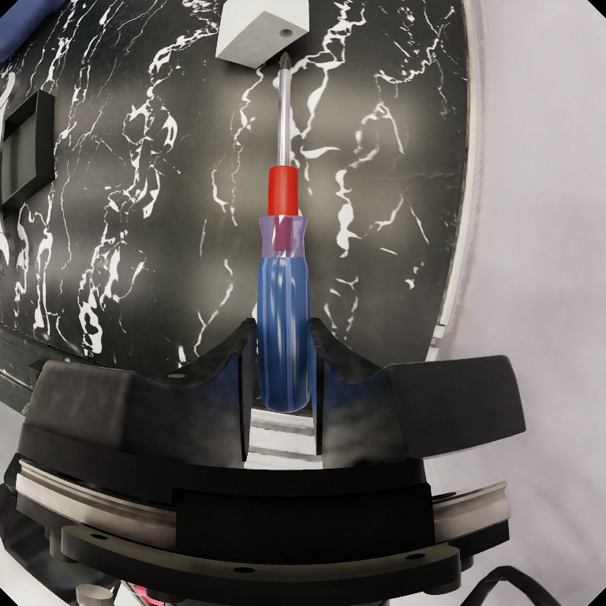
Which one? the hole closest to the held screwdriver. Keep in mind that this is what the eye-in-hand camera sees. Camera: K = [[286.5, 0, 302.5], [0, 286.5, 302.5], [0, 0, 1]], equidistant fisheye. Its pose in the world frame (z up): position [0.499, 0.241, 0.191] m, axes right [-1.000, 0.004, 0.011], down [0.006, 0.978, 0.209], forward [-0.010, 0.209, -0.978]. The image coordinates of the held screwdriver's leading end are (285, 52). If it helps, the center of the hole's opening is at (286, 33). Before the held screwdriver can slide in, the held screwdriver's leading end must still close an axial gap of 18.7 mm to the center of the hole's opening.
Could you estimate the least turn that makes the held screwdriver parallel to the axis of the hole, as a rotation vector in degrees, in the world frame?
[-3, 0, 0]
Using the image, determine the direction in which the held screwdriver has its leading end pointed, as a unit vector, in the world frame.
[0.00, -1.00, -0.05]
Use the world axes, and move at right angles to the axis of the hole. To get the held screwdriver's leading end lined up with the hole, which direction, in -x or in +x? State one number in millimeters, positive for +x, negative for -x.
0.3
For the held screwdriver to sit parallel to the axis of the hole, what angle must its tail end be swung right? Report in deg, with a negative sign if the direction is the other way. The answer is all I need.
0
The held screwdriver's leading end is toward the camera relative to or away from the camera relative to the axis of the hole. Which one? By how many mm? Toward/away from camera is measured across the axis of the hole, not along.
Toward, 2.6 mm
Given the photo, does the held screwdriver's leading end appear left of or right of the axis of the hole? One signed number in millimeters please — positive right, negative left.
0.1
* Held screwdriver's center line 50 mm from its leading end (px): (284, 121)
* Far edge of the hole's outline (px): (285, 37)
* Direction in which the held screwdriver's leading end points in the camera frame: [0.00, -0.99, -0.16]
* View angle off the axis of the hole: 48°
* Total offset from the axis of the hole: 2.6 mm
